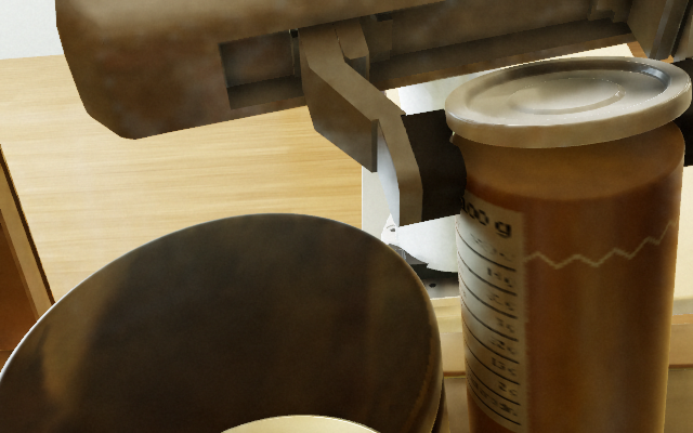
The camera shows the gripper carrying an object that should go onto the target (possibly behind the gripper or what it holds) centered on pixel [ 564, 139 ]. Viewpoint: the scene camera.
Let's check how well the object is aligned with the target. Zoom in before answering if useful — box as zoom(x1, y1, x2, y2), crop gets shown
zoom(273, 0, 693, 420)
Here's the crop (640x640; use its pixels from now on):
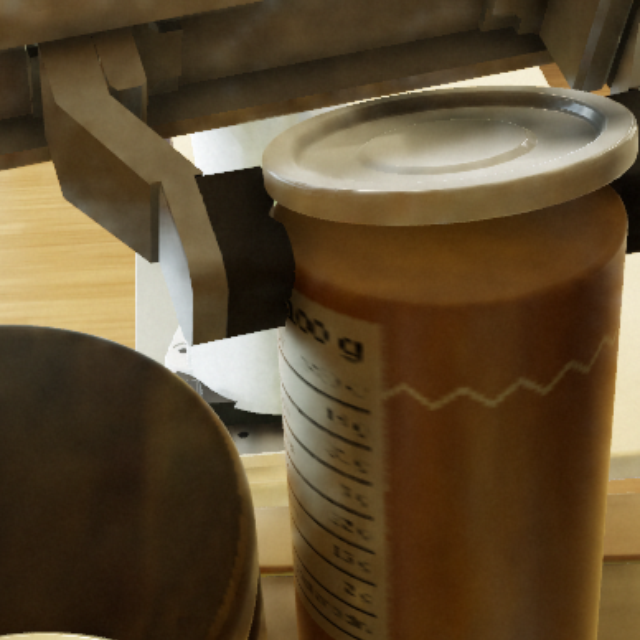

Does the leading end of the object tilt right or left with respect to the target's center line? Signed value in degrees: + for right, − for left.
4

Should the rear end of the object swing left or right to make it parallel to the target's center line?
Right

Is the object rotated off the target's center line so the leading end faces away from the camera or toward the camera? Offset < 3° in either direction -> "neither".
Toward
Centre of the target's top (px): [444, 212]
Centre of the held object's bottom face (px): [446, 165]
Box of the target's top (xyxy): [268, 135, 625, 305]
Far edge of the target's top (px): [444, 133]
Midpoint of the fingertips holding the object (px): [458, 274]
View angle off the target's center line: 61°
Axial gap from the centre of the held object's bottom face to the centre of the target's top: 7 mm
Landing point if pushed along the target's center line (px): [446, 212]
